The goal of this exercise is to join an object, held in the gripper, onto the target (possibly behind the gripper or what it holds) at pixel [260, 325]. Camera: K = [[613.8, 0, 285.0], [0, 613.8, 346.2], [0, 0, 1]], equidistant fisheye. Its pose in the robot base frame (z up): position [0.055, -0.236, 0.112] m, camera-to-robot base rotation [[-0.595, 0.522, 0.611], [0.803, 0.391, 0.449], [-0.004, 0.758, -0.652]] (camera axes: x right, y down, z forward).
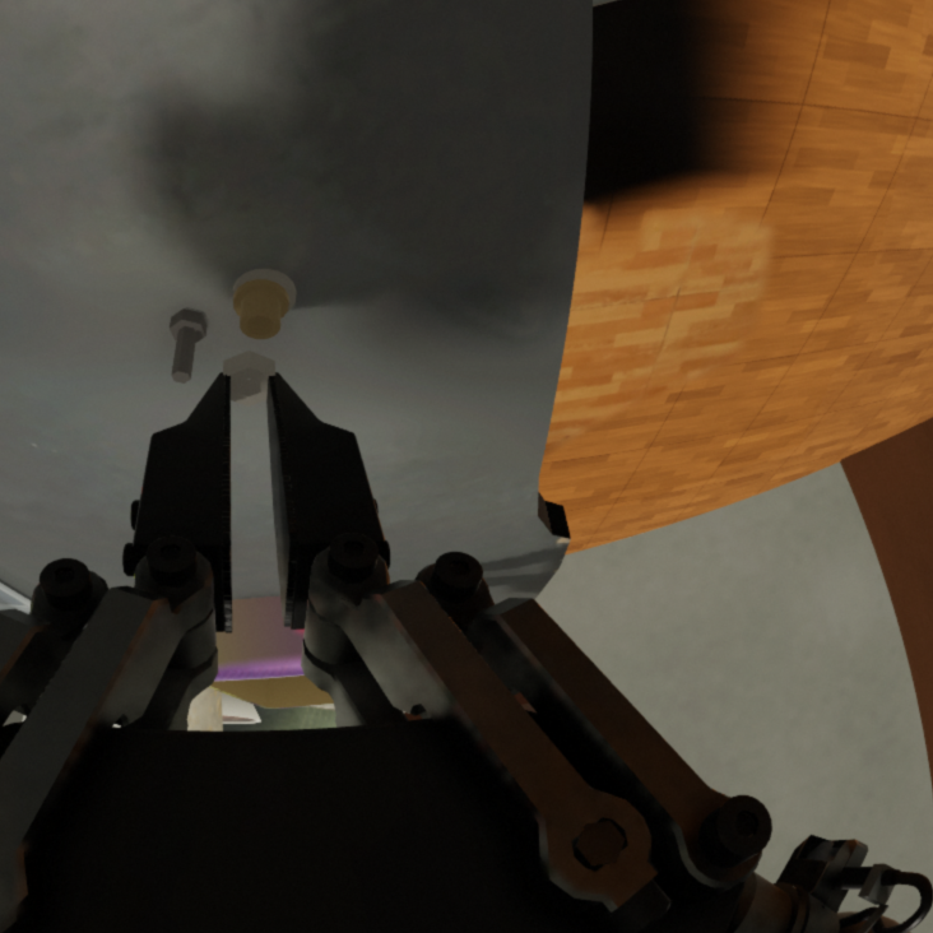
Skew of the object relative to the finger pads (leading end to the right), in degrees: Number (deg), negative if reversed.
0

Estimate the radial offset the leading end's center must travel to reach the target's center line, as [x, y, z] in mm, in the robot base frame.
[0.2, 2.7, 0.0]

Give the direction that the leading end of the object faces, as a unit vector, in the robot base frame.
[0.09, -0.01, -1.00]
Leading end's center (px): [248, 370]
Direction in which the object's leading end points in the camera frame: [-0.06, -0.71, 0.70]
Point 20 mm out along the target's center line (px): [257, 393]
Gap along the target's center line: 15.2 mm
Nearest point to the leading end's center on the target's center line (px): [258, 375]
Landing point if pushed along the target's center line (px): [251, 320]
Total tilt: 5°
